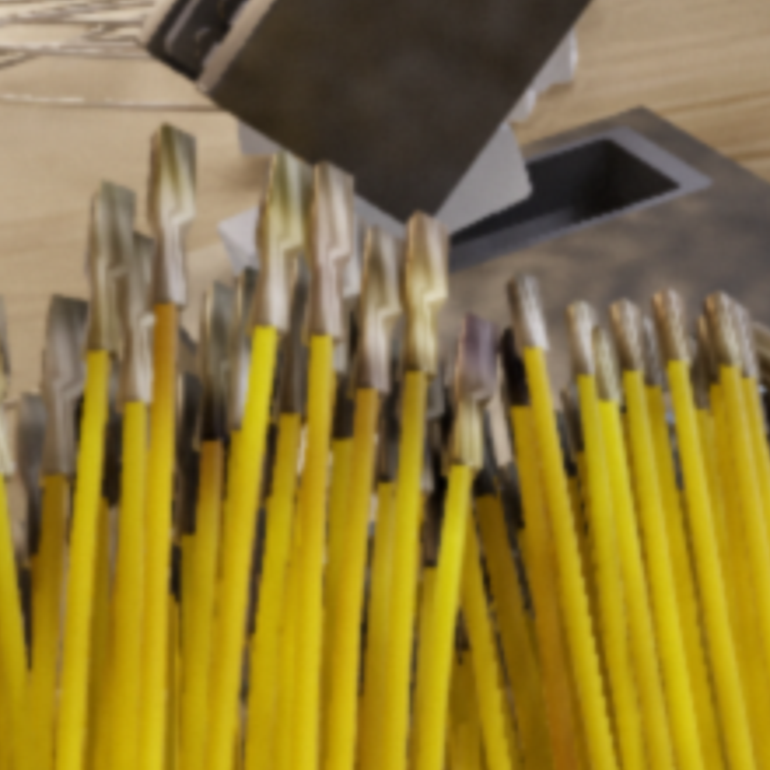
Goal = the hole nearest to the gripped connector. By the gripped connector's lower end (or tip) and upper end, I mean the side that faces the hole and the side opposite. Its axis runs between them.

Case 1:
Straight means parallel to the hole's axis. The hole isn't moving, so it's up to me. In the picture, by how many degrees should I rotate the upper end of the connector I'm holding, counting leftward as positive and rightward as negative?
-10°
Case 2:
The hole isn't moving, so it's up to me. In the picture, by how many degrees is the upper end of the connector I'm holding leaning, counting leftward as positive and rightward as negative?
10°
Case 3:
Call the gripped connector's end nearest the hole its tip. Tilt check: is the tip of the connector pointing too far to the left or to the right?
right
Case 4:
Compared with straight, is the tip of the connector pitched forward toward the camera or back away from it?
The tip is pitched forward toward the camera.
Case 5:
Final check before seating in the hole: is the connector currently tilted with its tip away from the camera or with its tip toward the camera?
It is tilted with its tip 3° toward the camera.
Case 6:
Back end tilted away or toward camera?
away
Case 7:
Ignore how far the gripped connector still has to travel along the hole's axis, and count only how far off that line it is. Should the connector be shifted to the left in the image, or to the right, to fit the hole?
It should be shifted to the right.
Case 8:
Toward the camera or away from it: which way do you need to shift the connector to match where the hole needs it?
Away
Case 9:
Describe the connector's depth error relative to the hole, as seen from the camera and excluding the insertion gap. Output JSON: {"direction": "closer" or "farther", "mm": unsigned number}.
{"direction": "closer", "mm": 9}
